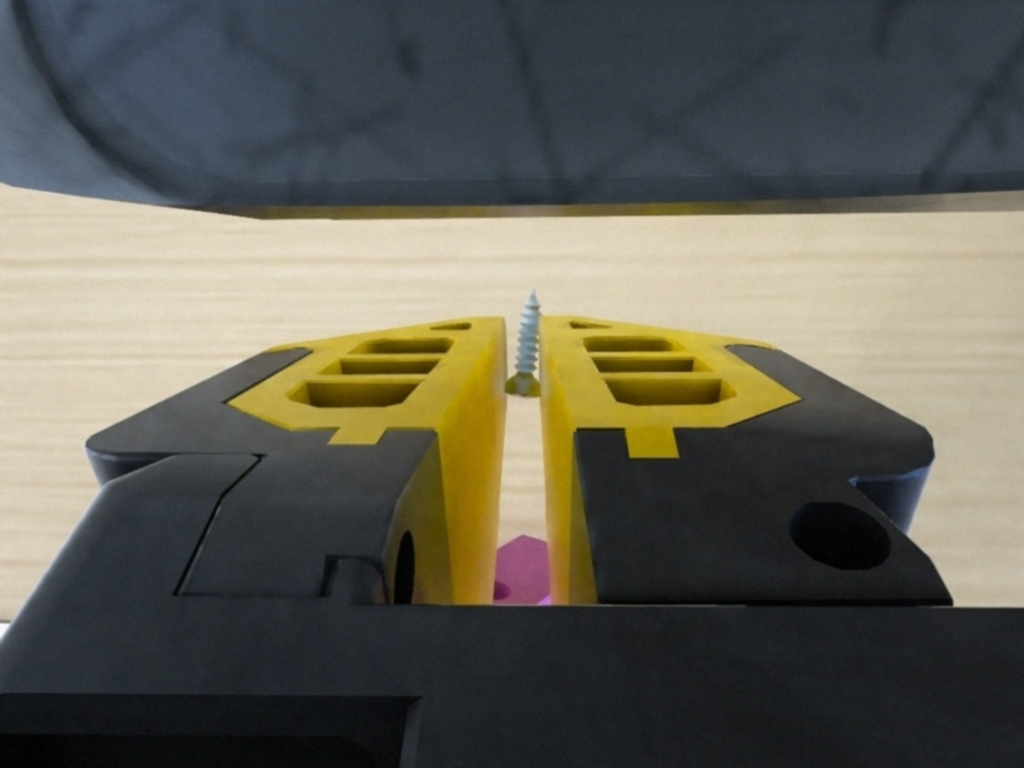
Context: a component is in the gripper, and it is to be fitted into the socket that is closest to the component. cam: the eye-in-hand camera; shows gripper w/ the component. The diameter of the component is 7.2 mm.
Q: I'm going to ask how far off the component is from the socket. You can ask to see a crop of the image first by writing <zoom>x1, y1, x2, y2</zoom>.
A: <zoom>190, 180, 760, 750</zoom>
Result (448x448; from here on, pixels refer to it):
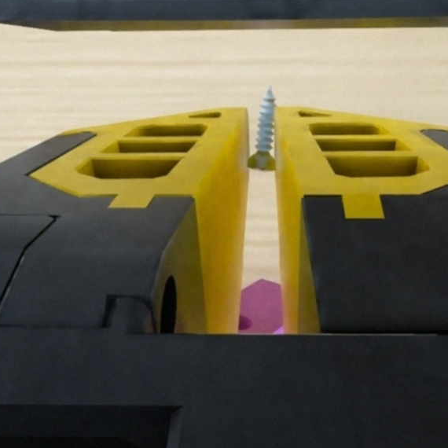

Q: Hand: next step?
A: Move the component 1.6 mm to the left and 4.9 mm further from the camera. Then push it straight in.

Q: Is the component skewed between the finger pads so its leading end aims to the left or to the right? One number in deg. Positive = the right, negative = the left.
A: -6.7
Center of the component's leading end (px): (261, 169)
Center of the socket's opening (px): (234, 321)
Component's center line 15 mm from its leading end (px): (269, 92)
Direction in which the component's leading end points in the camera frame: [-0.11, 0.98, 0.17]
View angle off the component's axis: 79.3°
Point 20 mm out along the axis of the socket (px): (245, 230)
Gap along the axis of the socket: 33.8 mm
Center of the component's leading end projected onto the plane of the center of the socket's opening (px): (240, 332)
